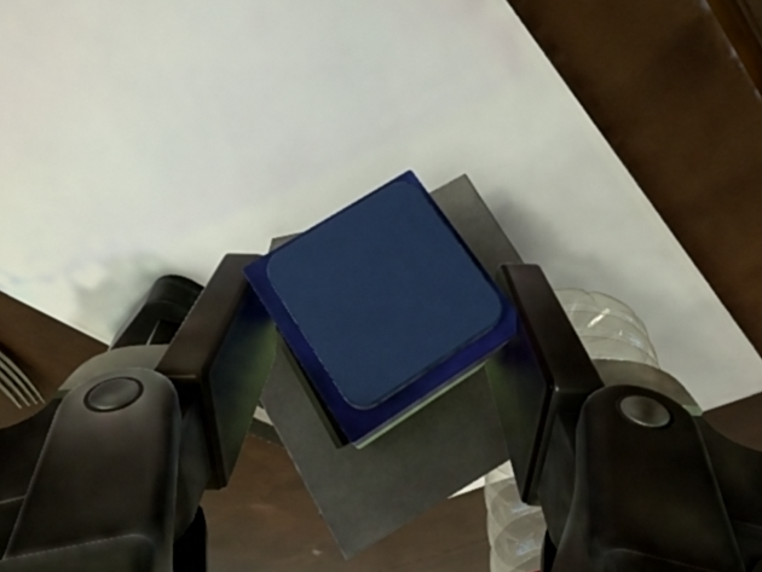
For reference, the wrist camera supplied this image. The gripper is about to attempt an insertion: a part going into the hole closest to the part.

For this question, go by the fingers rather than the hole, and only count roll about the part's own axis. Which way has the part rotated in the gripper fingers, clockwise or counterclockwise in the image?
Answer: Counterclockwise
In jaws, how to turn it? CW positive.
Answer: +35°
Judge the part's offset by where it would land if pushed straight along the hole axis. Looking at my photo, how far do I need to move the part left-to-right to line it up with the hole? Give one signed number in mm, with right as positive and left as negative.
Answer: -3.2 mm
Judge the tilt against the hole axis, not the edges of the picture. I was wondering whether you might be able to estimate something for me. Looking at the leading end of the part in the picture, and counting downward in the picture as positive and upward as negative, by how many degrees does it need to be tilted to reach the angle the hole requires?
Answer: -4°
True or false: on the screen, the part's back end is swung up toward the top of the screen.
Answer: True
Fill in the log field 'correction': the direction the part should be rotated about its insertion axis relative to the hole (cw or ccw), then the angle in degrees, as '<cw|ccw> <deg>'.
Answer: cw 3
